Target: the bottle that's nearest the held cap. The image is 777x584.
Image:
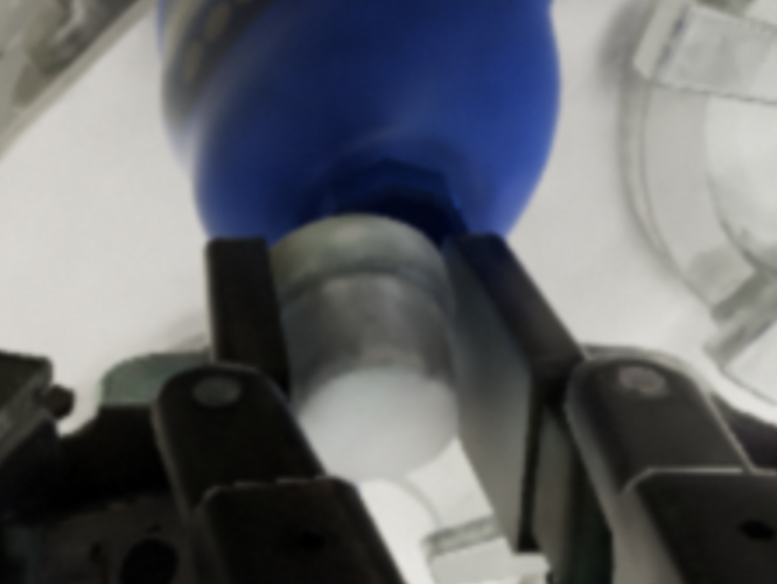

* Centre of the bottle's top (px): (395, 253)
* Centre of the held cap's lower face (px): (346, 290)
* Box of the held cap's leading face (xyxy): [247, 211, 446, 363]
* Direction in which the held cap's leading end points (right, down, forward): [-0.02, -0.60, 0.80]
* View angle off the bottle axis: 33°
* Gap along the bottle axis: 2.4 mm
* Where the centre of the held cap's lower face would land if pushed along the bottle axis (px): (344, 280)
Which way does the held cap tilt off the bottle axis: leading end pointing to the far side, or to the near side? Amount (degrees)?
Near side, 7°
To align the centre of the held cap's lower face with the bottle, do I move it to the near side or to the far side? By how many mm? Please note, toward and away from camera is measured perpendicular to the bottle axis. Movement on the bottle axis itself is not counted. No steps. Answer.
Near side, 2.1 mm
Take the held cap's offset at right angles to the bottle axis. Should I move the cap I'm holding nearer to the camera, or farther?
I should move it nearer.
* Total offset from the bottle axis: 7.2 mm
